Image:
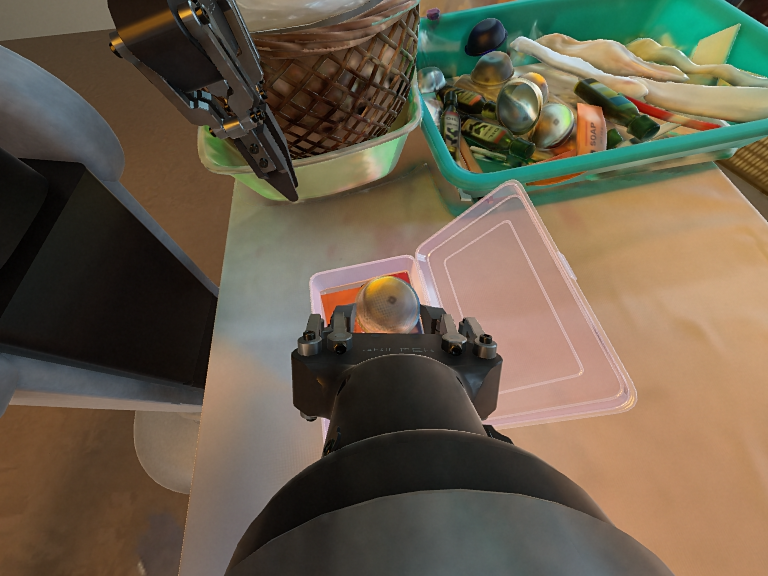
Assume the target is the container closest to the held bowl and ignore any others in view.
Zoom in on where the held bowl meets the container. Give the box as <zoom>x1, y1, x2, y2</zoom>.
<zoom>210, 100, 670, 560</zoom>
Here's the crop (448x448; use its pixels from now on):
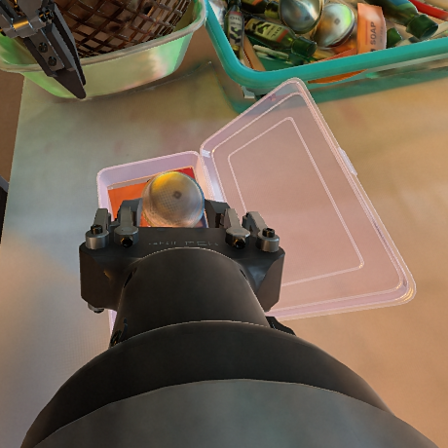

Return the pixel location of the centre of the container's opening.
(161, 234)

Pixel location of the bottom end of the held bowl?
(172, 201)

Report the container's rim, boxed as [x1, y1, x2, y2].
[98, 150, 244, 346]

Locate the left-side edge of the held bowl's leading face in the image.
(140, 208)

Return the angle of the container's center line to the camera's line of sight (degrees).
15.3

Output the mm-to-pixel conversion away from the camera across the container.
1.1

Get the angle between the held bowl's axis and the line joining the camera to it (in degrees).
16.5

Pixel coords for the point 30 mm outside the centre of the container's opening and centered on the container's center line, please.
(158, 224)

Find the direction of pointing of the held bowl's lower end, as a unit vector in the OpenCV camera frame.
[-0.04, 0.34, 0.94]

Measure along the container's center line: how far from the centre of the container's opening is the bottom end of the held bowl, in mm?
Hard to tell at this size: about 7 to 32 mm. A closer look would help.

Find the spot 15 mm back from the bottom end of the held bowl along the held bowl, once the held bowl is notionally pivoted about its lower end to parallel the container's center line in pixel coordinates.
(171, 194)

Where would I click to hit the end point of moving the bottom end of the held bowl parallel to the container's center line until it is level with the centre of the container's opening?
(173, 206)

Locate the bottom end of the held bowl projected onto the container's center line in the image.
(160, 230)

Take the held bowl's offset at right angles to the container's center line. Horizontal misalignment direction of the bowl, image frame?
right

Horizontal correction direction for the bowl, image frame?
left

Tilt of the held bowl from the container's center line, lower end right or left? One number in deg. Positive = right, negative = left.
-4.7

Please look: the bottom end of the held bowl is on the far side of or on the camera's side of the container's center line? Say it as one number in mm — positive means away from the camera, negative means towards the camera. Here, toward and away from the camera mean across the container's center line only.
23

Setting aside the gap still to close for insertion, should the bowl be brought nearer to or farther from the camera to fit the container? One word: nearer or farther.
nearer
